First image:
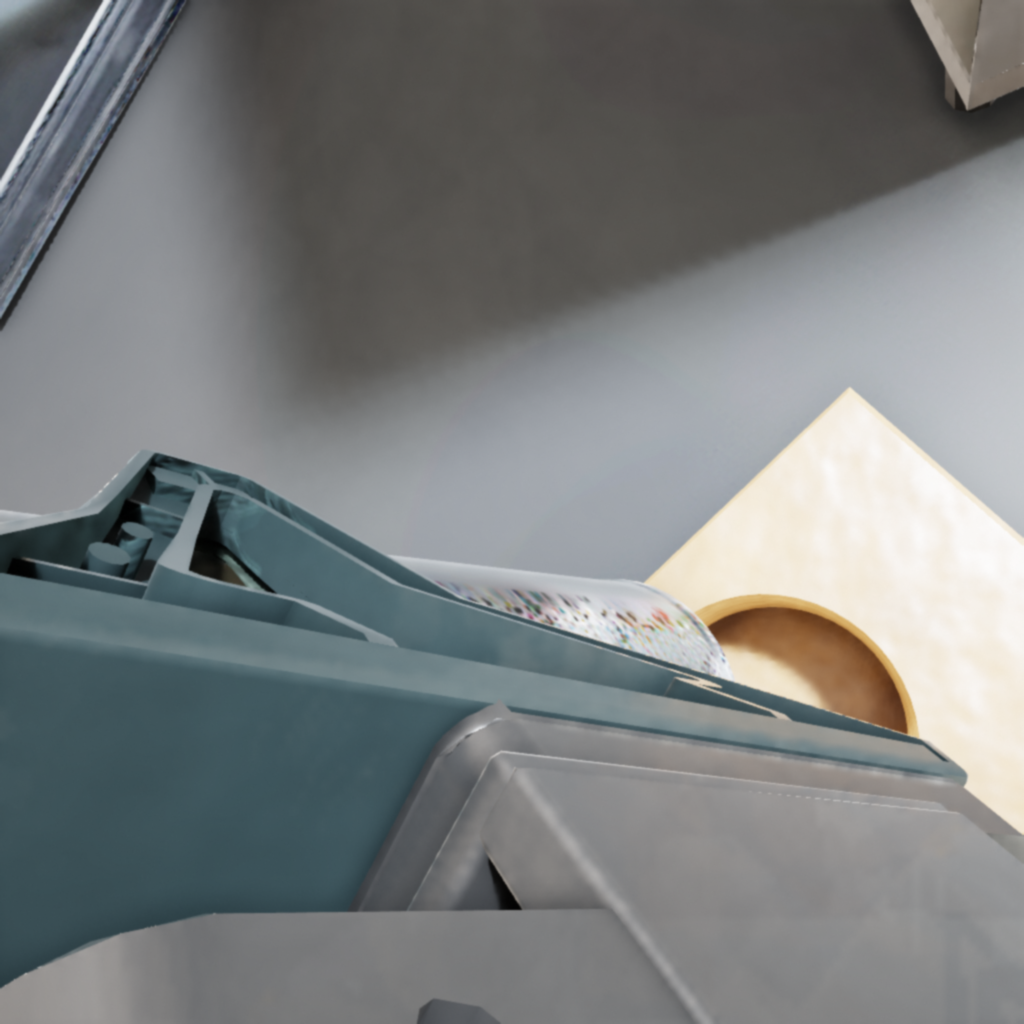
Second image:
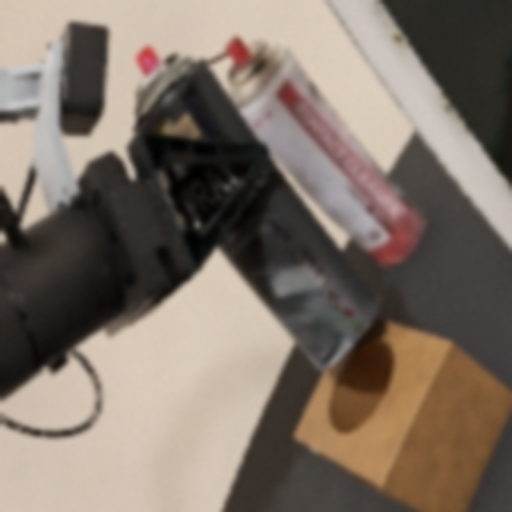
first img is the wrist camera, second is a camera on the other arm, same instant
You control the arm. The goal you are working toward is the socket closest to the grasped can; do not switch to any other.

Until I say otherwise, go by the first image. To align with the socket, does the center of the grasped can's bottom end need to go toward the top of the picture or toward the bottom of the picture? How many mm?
3.8 mm down

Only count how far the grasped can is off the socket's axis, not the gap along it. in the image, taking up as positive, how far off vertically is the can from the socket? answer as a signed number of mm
+3.8 mm

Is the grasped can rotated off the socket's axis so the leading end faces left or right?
right

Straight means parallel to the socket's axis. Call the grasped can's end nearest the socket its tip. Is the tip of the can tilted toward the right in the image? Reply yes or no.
yes

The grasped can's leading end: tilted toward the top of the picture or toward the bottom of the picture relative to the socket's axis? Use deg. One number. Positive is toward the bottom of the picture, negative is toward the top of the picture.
-2

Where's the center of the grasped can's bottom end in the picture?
[616, 715]

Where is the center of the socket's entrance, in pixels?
[767, 735]

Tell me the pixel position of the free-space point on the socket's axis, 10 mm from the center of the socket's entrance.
[763, 737]

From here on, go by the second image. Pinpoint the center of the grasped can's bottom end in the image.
[350, 334]

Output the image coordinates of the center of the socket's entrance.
[360, 385]

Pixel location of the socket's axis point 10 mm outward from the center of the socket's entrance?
[347, 375]

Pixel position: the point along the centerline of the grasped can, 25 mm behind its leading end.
[321, 300]

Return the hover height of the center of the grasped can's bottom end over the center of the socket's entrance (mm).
10.2

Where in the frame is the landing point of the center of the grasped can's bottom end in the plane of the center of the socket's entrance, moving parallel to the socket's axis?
[363, 344]

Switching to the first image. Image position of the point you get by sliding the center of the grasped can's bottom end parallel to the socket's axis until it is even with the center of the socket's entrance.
[627, 713]
